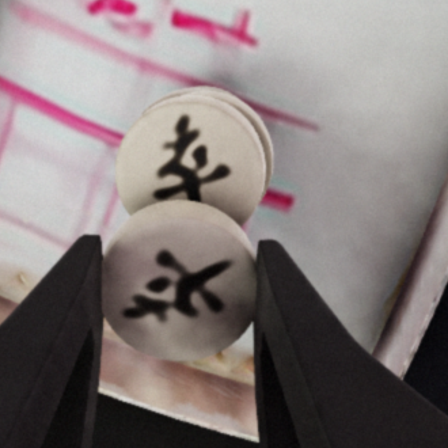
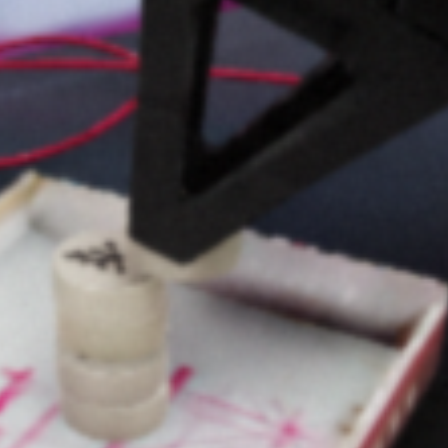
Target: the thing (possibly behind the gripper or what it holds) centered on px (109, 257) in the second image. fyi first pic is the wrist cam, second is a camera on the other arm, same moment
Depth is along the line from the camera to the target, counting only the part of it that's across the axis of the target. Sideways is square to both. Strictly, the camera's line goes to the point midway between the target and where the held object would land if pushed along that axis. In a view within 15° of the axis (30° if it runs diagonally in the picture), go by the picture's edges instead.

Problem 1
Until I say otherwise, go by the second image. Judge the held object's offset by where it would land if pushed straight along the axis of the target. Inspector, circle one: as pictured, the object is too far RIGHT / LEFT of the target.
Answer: Right

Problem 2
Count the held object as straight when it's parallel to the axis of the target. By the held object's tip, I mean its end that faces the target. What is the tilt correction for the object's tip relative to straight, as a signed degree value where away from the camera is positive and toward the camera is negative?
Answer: +6.1°

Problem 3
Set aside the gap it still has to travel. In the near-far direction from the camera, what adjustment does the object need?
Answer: Move it farther from the camera.

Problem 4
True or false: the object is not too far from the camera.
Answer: True

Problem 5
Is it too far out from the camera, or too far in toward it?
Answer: Too far in toward the camera, 3.3 mm.
